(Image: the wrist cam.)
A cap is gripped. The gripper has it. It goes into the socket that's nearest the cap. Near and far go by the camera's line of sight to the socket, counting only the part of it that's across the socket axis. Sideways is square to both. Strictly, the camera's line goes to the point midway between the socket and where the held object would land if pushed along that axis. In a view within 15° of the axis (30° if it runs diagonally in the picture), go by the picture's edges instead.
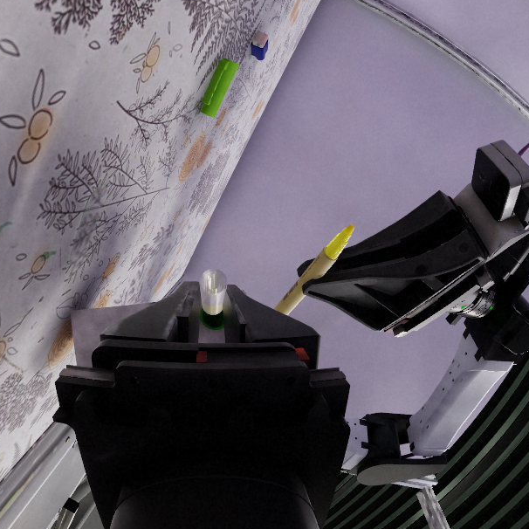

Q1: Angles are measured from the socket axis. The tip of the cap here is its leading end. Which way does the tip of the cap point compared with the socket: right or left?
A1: Right
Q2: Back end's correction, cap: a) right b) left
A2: a
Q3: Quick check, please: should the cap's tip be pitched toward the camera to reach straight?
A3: Yes
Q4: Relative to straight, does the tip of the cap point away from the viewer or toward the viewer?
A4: away
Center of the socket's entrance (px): x=214, y=316
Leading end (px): x=212, y=304
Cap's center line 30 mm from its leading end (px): x=213, y=287
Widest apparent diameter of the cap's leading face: 21 px
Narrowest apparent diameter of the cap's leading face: 20 px
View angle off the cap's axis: 16 degrees
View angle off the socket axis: 30 degrees
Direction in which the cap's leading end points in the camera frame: [-0.04, 0.49, 0.87]
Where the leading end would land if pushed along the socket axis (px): x=208, y=311
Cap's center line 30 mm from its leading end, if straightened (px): x=228, y=277
